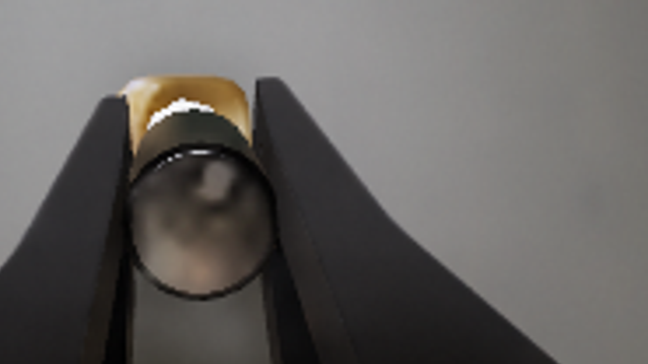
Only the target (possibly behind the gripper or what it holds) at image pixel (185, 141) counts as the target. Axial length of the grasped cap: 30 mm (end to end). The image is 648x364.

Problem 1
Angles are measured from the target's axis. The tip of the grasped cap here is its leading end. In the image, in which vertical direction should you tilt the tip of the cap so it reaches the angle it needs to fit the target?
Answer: Down
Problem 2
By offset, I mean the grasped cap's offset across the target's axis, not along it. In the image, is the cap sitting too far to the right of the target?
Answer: Yes
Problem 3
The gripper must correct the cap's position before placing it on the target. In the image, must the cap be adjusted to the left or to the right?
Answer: To the left
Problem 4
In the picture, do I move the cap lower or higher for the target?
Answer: Move it higher in the picture.
